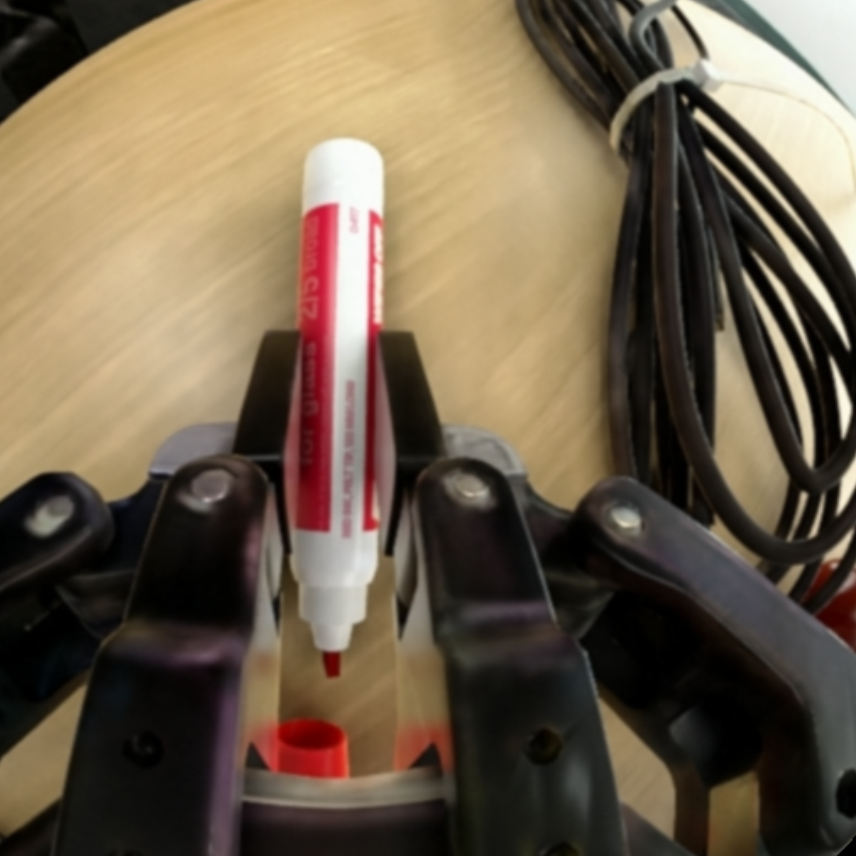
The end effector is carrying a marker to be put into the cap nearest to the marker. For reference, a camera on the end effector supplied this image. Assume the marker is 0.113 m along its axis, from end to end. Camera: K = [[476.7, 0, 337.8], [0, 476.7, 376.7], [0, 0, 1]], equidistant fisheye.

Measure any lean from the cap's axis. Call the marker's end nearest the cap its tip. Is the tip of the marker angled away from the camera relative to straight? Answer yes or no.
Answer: yes

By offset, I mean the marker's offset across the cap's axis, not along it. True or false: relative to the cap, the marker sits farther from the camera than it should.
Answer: False

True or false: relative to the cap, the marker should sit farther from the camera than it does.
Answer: True

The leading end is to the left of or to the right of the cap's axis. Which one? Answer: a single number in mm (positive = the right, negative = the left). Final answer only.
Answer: 4.4

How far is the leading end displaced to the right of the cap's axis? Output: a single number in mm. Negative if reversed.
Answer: 4.4

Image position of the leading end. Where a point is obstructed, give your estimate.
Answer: [331, 675]

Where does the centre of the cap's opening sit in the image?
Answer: [309, 734]

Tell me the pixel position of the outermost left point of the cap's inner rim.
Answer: [275, 732]

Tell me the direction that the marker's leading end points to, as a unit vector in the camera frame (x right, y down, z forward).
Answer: [-0.02, 0.98, -0.20]

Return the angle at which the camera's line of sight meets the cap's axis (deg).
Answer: 61°

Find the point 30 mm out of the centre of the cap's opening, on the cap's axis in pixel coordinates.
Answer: [311, 606]

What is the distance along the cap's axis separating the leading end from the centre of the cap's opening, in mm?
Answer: 15.5 mm

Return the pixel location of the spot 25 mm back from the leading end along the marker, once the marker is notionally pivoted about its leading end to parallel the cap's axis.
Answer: [335, 557]

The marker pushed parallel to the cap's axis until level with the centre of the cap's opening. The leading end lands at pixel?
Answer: [330, 738]
